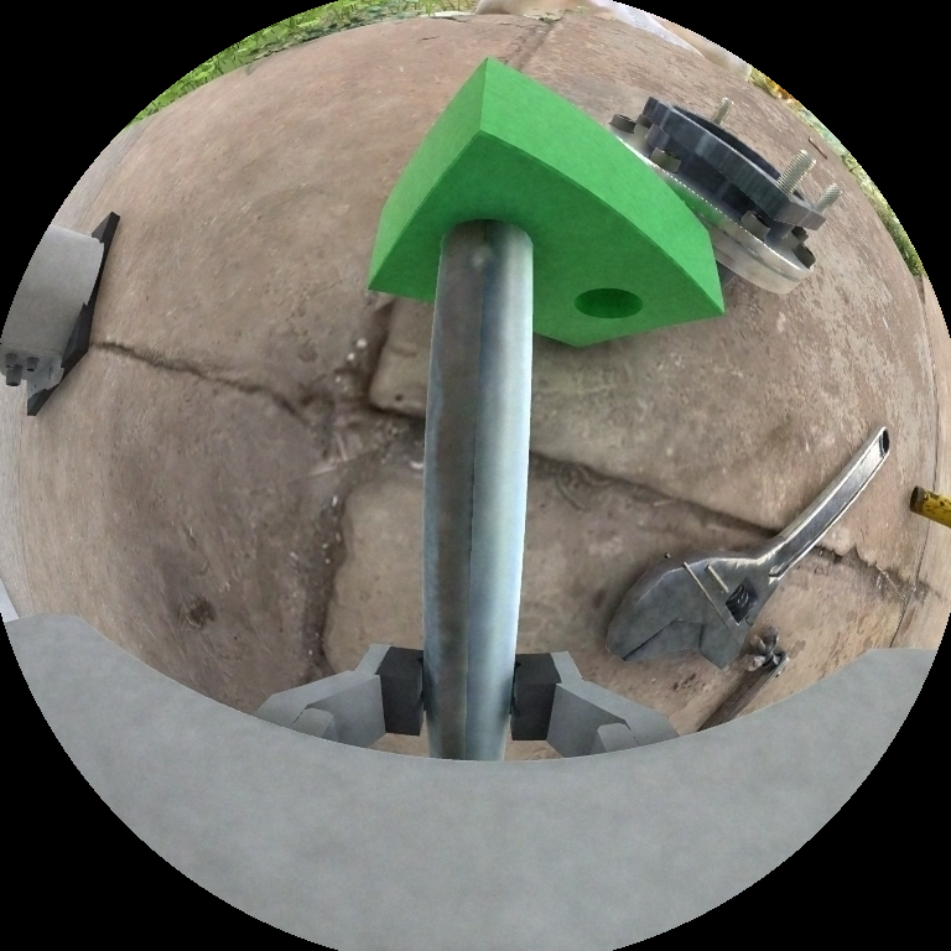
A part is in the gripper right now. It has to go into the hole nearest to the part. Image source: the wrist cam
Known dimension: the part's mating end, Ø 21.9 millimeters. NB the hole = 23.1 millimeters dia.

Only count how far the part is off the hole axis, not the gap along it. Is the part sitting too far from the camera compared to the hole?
No
